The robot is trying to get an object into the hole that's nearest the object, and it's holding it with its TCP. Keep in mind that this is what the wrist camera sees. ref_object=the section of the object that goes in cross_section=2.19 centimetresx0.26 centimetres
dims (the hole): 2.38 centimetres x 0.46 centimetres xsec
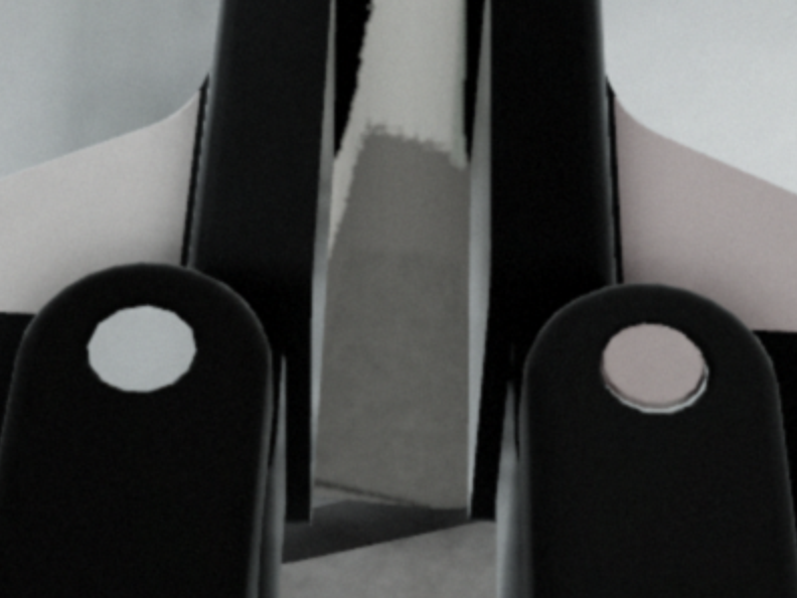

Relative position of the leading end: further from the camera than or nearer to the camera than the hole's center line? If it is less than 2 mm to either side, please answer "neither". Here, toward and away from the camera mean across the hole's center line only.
neither
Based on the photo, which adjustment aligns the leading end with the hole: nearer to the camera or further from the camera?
nearer
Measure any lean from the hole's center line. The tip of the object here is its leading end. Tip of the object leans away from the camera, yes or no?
Yes
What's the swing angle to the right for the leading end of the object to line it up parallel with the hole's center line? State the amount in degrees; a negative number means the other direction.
7
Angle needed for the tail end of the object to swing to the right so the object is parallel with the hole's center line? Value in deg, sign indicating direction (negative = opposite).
-7
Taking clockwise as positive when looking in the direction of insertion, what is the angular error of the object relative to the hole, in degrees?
17°
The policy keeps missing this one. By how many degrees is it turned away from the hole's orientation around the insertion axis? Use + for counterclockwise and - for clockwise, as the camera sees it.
-17°
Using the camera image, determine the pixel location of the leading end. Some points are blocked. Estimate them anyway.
(366, 493)
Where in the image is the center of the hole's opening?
(397, 514)
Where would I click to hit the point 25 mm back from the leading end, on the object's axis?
(371, 337)
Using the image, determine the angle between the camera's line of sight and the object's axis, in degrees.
27
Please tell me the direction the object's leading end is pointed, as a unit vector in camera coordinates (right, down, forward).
[-0.03, 0.60, 0.80]
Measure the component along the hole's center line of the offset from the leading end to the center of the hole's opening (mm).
3
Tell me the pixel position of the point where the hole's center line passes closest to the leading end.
(393, 498)
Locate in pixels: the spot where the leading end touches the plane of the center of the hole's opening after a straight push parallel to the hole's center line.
(370, 509)
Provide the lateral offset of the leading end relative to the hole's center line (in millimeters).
2
